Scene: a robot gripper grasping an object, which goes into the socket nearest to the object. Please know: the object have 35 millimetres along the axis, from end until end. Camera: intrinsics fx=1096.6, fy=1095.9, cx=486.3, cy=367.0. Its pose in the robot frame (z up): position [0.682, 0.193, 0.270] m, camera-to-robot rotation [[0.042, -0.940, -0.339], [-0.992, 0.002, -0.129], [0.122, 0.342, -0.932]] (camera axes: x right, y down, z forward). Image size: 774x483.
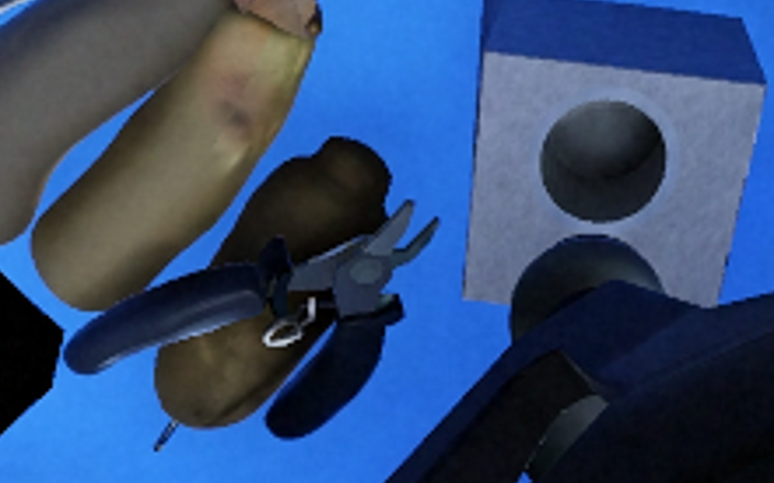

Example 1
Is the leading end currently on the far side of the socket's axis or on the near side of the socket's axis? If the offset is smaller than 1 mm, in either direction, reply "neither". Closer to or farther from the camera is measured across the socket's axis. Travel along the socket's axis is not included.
Near side
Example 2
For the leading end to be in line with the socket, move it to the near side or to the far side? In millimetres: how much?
Far side, 3 mm
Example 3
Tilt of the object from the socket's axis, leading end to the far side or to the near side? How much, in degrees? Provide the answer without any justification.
Far side, 1°
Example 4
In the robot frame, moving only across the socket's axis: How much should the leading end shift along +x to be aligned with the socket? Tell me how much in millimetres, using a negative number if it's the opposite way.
-3
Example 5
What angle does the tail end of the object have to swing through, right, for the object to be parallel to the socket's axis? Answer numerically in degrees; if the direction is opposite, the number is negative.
1
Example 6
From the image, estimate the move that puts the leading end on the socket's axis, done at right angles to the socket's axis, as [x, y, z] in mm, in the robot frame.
[-3.1, -0.8, -0.4]
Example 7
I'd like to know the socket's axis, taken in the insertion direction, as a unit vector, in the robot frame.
[0.19, -0.22, -0.96]
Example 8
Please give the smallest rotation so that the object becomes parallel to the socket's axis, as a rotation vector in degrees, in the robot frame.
[1, -1, 0]
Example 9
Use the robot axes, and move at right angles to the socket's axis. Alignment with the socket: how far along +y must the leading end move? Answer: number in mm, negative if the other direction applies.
-1
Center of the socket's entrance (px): x=602, y=163
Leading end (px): x=592, y=285
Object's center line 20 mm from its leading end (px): x=585, y=364
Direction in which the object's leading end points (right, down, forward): [0.12, -0.50, 0.86]
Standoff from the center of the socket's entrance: 53 mm
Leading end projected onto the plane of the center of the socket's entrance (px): x=600, y=144
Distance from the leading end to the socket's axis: 3 mm
